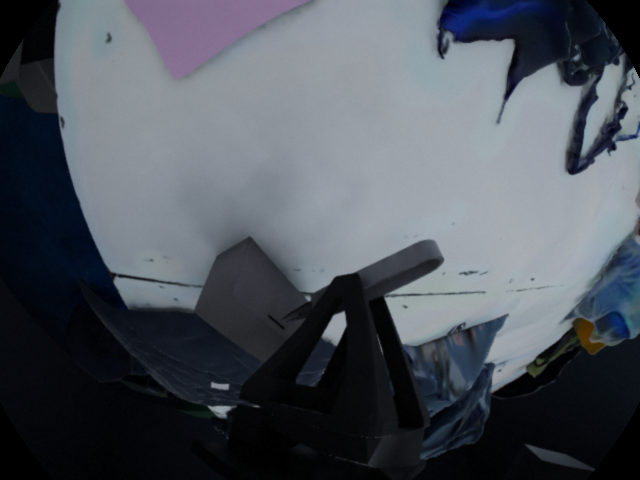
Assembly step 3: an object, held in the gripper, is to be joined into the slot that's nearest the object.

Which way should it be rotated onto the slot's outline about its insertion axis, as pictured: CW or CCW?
CW
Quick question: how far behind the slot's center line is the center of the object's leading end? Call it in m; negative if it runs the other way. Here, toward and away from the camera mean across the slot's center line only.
-0.0002
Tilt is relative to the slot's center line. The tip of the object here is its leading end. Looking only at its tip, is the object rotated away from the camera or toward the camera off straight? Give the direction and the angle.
Away from the camera, 9°
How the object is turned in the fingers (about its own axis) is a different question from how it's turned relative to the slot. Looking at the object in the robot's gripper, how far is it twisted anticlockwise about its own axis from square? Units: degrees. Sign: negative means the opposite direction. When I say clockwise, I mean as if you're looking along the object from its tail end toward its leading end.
7
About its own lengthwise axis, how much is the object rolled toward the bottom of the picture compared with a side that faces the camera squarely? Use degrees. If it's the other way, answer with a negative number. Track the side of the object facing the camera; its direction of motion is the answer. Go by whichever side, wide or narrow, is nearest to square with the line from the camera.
-29
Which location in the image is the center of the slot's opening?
(276, 322)
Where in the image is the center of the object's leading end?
(282, 321)
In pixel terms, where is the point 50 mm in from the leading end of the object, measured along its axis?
(347, 294)
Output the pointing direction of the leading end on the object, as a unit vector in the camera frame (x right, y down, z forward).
[-0.81, 0.45, 0.38]
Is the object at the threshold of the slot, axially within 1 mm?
No
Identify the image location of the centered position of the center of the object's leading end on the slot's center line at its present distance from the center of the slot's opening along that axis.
(282, 320)
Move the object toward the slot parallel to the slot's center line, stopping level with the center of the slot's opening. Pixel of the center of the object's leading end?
(276, 323)
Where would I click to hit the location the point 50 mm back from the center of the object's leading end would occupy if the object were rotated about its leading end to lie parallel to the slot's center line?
(351, 293)
